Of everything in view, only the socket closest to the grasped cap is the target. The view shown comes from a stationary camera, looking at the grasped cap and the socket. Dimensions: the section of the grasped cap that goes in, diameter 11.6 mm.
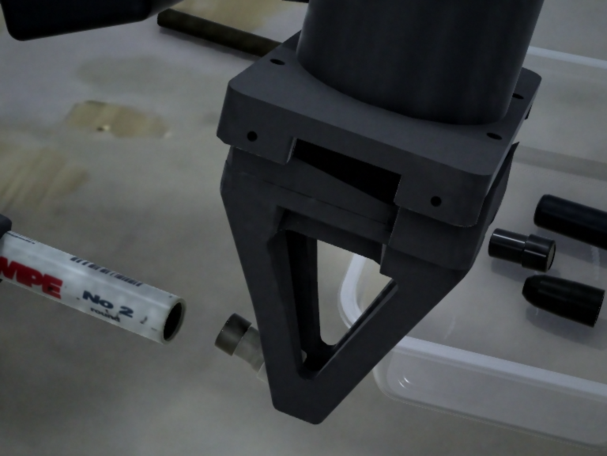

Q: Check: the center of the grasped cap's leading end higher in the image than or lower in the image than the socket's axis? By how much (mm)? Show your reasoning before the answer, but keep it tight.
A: Leading end at [224, 328], socket at [174, 321]
Gap along the axis ≈ 14.3 mm
Pushed straight in, it lands at [181, 311]
Its miss has a component of 11.7 px toward the top of the picture
Scale that way ≈ 3.44 px/mm
Offset = 11.7 / 3.44 = 3.4 mm
Final answer: Higher, 3.4 mm

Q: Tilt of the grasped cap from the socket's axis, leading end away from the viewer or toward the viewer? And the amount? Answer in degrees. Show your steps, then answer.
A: Leading end at [224, 328]
10 mm back along its center line: [253, 346]
If it were straight, that would be at [254, 340]
The difference has a component of 2.5 px away from the viewer
At about 1.07 px/mm, that's 2.5 / 1.07 = 2.3 mm
Its tail end leans asin(2.3 / 10) = 13° that way, so its leading end points toward the viewer
Final answer: Toward, 13°

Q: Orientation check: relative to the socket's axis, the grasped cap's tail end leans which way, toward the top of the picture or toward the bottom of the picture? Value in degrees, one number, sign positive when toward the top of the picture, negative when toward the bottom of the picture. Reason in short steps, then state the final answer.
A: Leading end at [224, 328]
10 mm back along its center line: [253, 346]
If it were straight, that would be at [254, 340]
The difference has a component of 6.0 px toward the bottom of the picture
At about 3.49 px/mm, that's 6.0 / 3.49 = 1.7 mm
Its tail end leans asin(1.7 / 10) = 10° that way, so its leading end points toward the top of the picture
Final answer: -10
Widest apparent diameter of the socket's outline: 42 px
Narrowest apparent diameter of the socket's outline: 15 px
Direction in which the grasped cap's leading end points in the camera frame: [-0.85, -0.51, 0.09]
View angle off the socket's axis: 68°
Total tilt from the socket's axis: 17°
